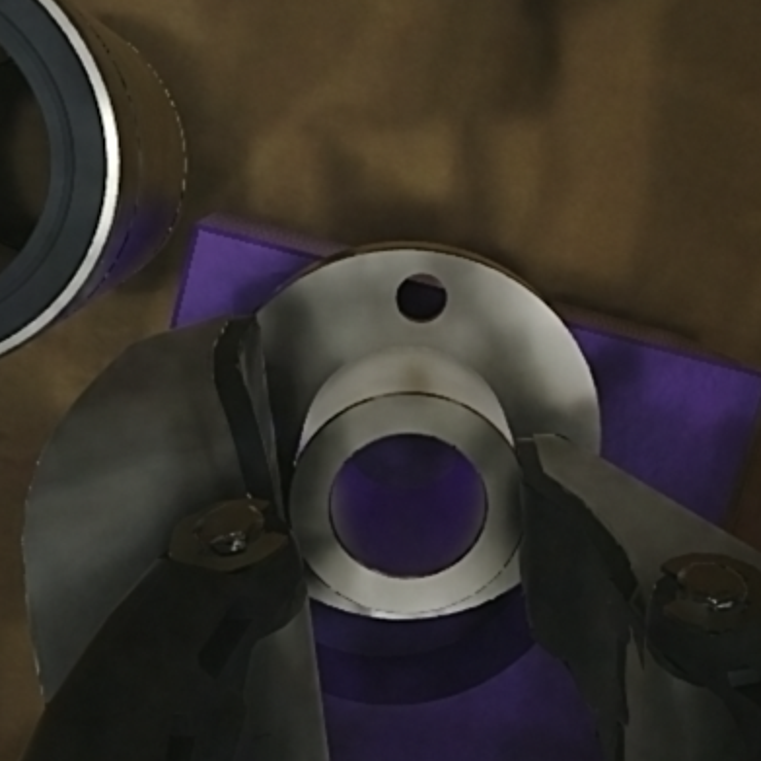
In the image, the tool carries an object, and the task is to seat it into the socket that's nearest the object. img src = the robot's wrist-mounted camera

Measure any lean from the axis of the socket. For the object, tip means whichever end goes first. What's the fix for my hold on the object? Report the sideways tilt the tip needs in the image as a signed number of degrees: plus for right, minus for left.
-7°
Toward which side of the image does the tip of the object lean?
Right
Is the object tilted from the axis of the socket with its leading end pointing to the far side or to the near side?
Near side
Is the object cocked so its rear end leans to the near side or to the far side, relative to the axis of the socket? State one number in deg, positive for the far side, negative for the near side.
2
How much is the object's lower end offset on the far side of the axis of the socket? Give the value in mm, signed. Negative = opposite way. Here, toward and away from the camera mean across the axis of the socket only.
-21.5
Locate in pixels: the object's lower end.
(404, 428)
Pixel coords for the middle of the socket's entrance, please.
(407, 538)
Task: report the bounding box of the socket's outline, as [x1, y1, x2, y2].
[220, 359, 583, 705]
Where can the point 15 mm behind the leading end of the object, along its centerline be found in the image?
(406, 469)
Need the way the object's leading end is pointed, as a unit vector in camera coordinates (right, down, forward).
[-0.03, -0.25, 0.97]
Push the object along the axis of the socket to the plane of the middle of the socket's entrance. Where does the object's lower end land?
(396, 407)
